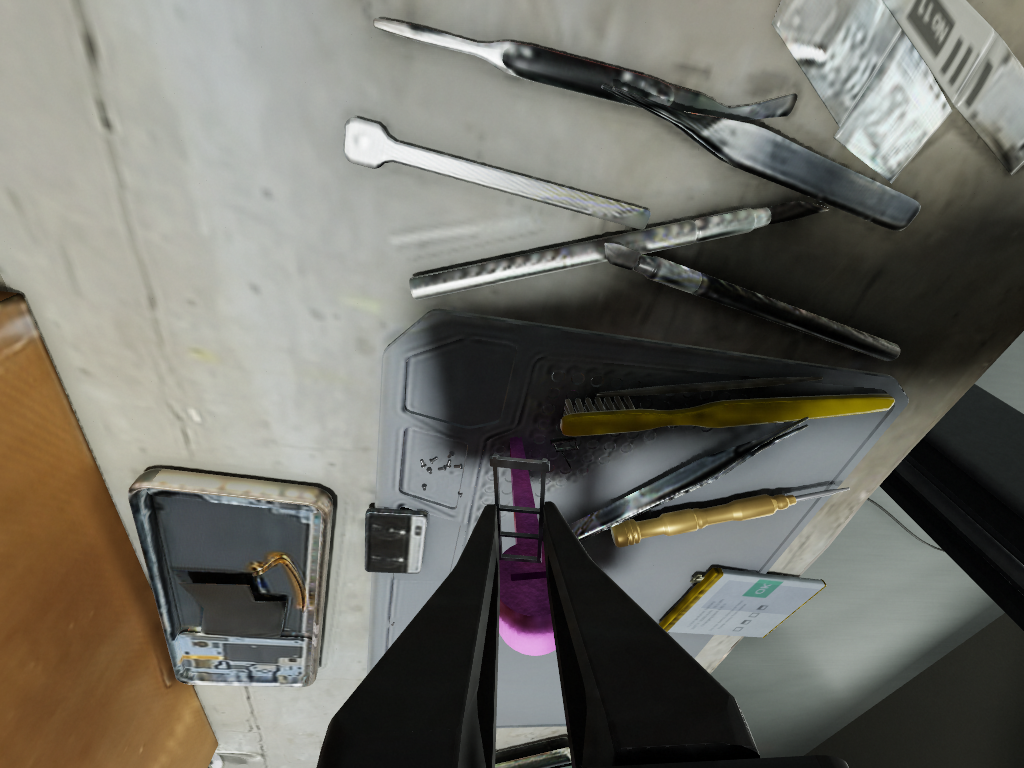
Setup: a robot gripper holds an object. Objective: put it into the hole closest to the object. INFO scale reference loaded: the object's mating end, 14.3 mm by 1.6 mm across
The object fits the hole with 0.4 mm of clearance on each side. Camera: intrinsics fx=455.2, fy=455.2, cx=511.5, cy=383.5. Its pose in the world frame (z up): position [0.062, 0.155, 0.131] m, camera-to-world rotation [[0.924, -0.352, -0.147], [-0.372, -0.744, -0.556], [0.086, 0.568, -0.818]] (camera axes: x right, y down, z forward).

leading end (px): (519, 561)
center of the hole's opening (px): (534, 575)
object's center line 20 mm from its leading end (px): (519, 516)
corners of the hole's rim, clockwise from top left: (510, 574), (557, 570), (558, 576), (511, 581)
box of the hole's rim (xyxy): [510, 570, 558, 581]
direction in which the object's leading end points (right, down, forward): [0.01, 0.87, 0.50]
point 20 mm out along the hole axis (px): (534, 536)
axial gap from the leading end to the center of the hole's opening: 2.6 mm
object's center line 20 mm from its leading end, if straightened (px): (518, 520)
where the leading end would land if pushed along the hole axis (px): (519, 565)
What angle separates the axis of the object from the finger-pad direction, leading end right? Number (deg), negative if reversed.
-1
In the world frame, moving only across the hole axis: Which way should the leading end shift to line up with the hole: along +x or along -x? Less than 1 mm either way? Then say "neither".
+x
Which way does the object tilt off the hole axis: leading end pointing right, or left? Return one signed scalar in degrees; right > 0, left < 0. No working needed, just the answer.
0
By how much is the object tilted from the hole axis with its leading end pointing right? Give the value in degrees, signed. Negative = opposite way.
0
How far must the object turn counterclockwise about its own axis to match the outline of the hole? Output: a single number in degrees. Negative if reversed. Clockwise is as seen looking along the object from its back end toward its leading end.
14
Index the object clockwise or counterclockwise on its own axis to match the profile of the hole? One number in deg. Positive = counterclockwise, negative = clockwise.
14
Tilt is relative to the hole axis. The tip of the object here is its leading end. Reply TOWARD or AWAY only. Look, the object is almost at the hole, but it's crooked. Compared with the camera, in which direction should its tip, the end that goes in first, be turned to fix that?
AWAY
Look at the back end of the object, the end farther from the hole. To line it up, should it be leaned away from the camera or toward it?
Toward it
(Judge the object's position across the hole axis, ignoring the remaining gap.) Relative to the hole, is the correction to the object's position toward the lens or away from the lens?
Toward the lens
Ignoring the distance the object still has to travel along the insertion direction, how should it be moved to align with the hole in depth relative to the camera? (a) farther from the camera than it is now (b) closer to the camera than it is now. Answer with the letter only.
b
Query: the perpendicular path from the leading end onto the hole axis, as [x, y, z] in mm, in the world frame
[4.0, -1.5, 3.9]
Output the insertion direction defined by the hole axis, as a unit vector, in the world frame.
[-0.35, -0.94, 0.00]
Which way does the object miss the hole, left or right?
left
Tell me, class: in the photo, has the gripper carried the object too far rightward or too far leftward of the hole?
It has carried it too far leftward.
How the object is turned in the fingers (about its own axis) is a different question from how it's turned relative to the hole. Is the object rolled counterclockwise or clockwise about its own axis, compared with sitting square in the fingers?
clockwise
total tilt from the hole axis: 5 deg
